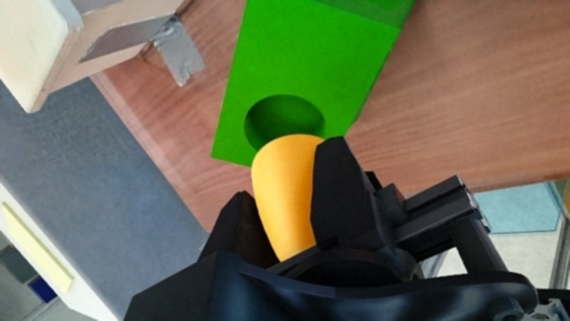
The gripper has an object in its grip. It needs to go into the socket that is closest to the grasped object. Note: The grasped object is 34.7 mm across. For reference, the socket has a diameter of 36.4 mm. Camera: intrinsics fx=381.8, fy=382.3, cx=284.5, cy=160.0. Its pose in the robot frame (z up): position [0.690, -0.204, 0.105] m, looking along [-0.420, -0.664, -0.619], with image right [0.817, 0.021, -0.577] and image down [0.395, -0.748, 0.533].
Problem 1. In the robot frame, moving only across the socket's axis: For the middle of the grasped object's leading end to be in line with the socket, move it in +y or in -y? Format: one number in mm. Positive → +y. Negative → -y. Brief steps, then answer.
Move right ≈ -5.8 mm, along [0.84, -0.01, -0.54]
Move away from the camera ≈ 2.7 mm, along [-0.01, -1.00, 0.00]
y: -5.8 × -0.01 + 2.7 × -1.0 = -2.6 mm
Answer: -2.6
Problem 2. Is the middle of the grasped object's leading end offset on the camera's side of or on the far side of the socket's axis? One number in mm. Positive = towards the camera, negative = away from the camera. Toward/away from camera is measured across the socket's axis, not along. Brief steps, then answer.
Leading end at (297, 168), socket at (284, 129)
Gap along the axis ≈ 27.6 mm
Pushed straight in, it lands at (298, 125)
Its miss has a component of 5.0 px towards the camera
Scale that way ≈ 1.84 px/mm
Offset = 5.0 / 1.84 = 2.7 mm
Answer: 2.7
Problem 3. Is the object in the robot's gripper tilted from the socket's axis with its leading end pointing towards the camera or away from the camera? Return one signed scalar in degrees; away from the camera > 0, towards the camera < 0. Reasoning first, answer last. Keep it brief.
If it were straight, the object would be seen about 43° from end-on
It's seen about 44° from end-on
Its tail end leans 44 - 43 = 1° away from the camera, so its leading end points towards the camera
Answer: -1
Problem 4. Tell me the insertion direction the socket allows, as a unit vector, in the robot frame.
[-0.54, 0.00, -0.84]
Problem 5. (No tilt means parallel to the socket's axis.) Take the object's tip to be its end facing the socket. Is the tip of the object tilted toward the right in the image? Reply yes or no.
no
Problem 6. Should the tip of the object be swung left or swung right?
It should be swung right.
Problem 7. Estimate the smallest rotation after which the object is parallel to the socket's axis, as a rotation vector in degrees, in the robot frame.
[0, -6, 0]
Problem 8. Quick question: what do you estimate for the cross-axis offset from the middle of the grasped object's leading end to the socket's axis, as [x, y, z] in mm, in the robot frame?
[-4.9, -2.7, 3.1]
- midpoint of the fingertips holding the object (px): (295, 184)
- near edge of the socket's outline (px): (286, 94)
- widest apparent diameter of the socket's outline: 83 px
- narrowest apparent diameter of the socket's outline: 66 px
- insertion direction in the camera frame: [0.04, -0.66, 0.75]
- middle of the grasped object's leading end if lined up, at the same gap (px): (281, 172)
